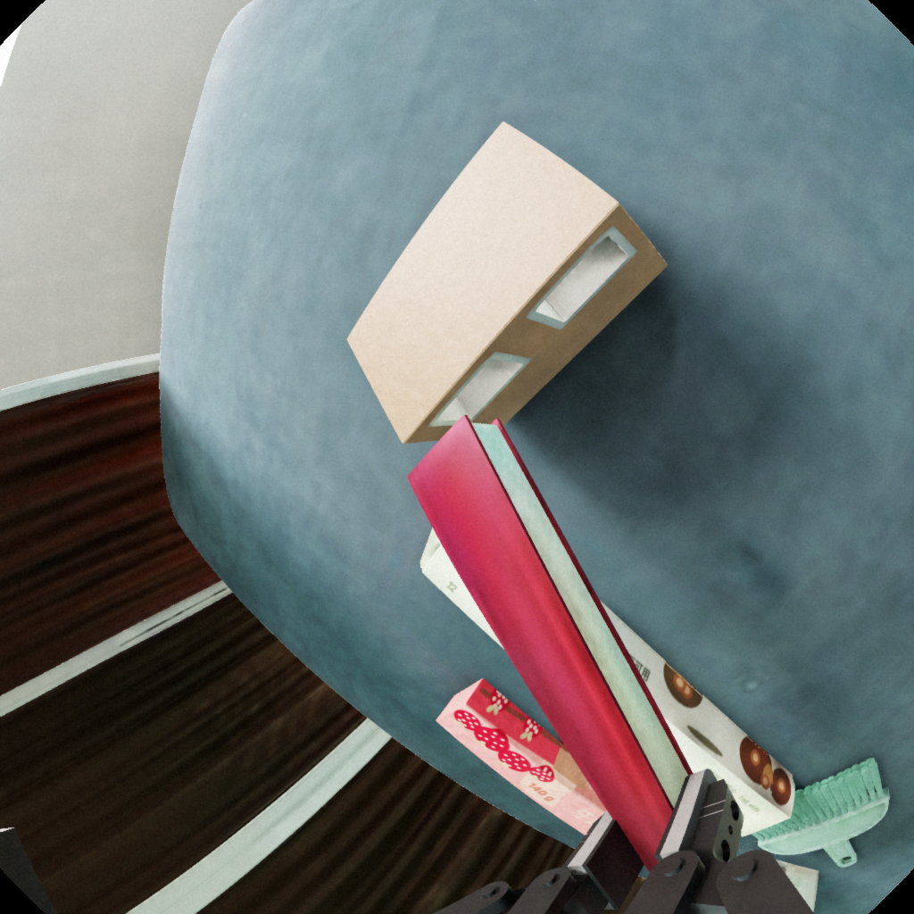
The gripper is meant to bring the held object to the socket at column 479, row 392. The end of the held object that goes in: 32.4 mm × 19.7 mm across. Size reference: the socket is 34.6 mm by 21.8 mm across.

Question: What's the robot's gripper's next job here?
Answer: Swing the held object's tail end 5 degrees to the far side, pivoting on its leading end. Turn it 3 degrees counterclockwise, as seen from its tail end. Shift the held object 19 mm right and 15 mm to the far side. Then push it straight in.
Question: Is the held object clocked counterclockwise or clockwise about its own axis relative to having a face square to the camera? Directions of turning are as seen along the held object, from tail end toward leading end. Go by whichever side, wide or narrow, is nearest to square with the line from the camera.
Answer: counterclockwise
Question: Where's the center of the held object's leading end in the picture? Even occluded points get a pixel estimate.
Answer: (451, 447)
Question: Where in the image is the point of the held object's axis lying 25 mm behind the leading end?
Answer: (488, 509)
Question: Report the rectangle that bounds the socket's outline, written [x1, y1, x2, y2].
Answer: [434, 358, 524, 421]
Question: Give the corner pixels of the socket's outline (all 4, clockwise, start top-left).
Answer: (490, 358), (524, 364), (470, 419), (434, 421)
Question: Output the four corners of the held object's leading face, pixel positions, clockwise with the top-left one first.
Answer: (462, 413), (499, 417), (443, 475), (405, 477)
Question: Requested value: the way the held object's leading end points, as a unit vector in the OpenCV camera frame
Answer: [-0.47, -0.79, 0.40]
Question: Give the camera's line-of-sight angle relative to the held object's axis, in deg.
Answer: 65
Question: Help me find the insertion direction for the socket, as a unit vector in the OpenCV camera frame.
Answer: [-0.49, -0.81, 0.33]
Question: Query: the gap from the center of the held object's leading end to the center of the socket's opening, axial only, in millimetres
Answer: 19
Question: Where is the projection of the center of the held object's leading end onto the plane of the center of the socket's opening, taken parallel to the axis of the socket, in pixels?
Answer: (426, 405)
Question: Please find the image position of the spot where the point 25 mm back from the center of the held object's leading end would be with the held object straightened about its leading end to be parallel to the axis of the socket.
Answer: (489, 510)
